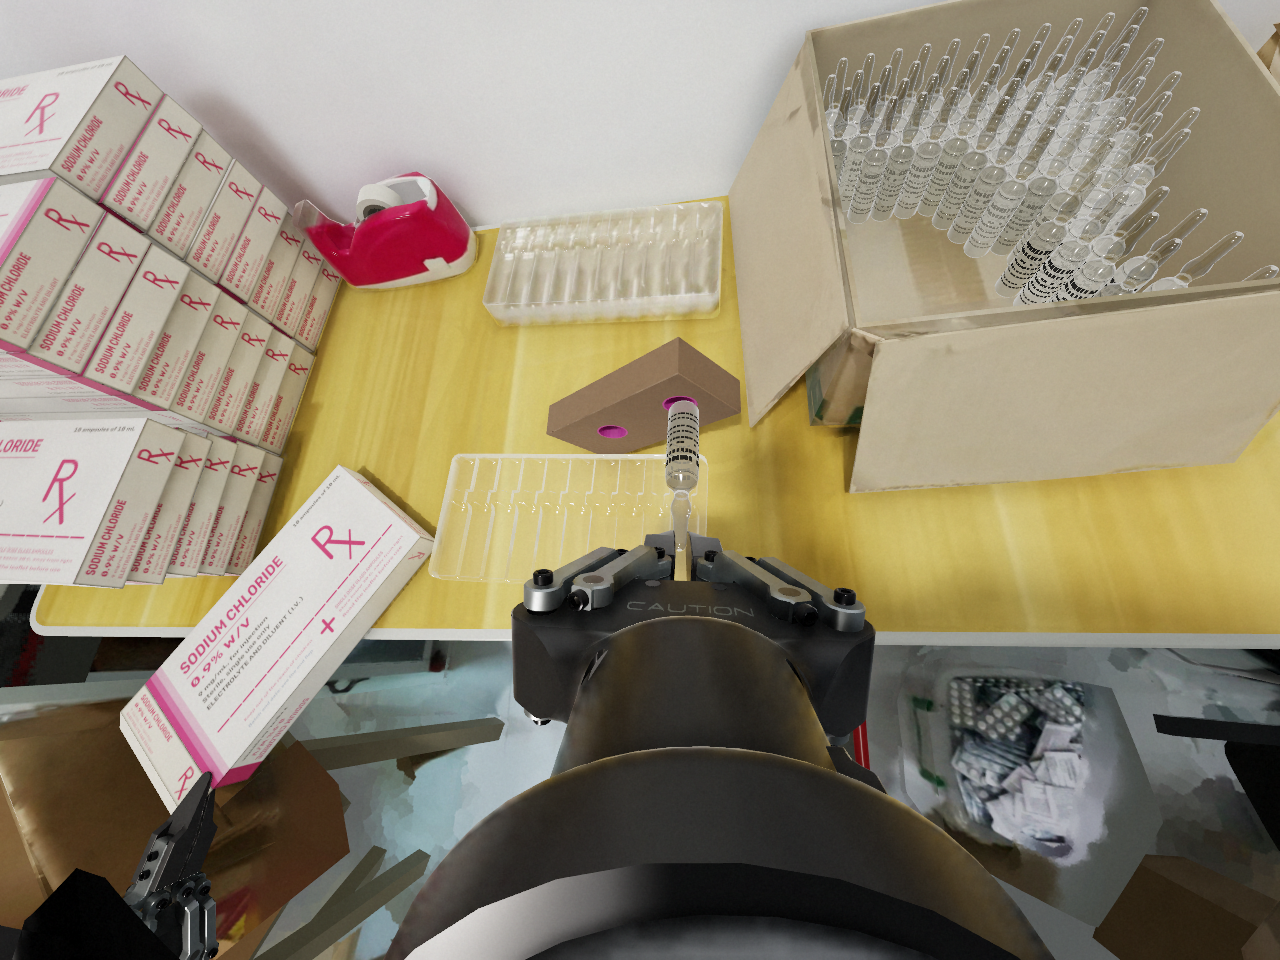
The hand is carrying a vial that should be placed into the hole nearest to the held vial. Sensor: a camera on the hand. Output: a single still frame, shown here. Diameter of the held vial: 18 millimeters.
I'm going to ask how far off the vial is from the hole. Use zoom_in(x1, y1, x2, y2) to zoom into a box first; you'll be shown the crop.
zoom_in(590, 350, 770, 530)
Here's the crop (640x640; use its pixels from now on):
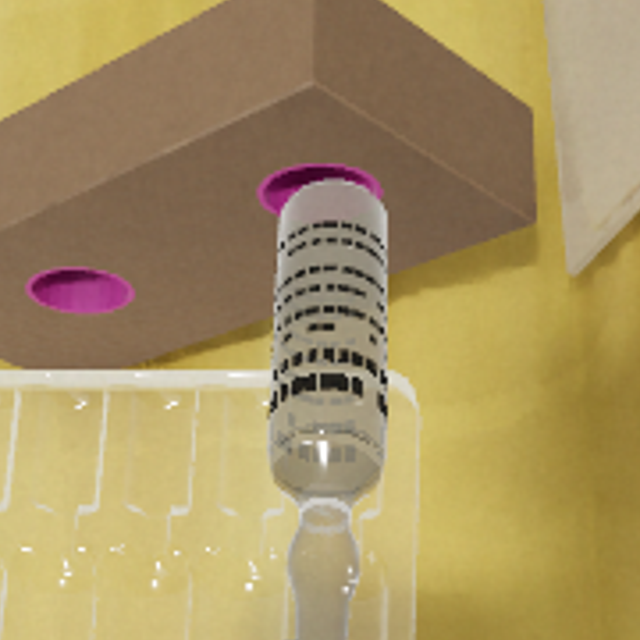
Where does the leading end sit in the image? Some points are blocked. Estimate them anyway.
(333, 215)
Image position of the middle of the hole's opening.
(319, 194)
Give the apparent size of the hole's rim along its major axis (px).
112
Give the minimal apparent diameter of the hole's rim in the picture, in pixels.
54
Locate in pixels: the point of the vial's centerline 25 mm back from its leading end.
(330, 327)
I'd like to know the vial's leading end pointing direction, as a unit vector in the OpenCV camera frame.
[0.08, -0.80, 0.60]
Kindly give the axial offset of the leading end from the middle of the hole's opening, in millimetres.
4.9
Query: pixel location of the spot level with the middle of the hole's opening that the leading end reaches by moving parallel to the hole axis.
(333, 188)
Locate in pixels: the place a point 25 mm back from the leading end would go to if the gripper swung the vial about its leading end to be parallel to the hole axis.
(332, 353)
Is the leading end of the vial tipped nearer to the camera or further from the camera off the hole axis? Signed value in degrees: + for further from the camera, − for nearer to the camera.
+18
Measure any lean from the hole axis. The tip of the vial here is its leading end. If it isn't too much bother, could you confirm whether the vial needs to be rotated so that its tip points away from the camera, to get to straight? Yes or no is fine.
No
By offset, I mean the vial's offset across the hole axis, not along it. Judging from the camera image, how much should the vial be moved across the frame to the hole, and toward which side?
2.3 mm toward the left
